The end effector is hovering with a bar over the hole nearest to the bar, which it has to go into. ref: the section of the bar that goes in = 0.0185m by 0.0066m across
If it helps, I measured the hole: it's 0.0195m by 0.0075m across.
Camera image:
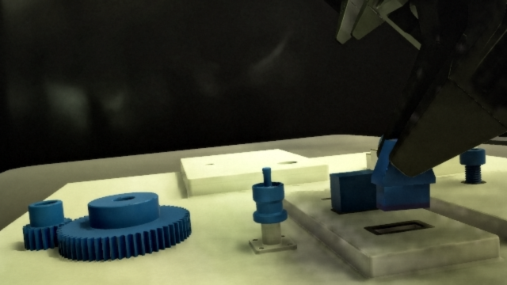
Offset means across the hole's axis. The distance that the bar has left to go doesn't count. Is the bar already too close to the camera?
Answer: Yes

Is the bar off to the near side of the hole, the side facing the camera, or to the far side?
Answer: near

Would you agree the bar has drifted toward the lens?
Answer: Yes

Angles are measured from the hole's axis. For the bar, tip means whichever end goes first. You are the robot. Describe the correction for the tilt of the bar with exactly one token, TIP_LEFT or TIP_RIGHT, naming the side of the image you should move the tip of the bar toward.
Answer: TIP_RIGHT

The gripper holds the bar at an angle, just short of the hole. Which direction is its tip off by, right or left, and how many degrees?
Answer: Left, 3 degrees

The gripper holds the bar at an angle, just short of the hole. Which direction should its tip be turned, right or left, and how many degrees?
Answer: Right, 3 degrees

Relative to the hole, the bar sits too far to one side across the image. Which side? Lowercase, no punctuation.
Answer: right
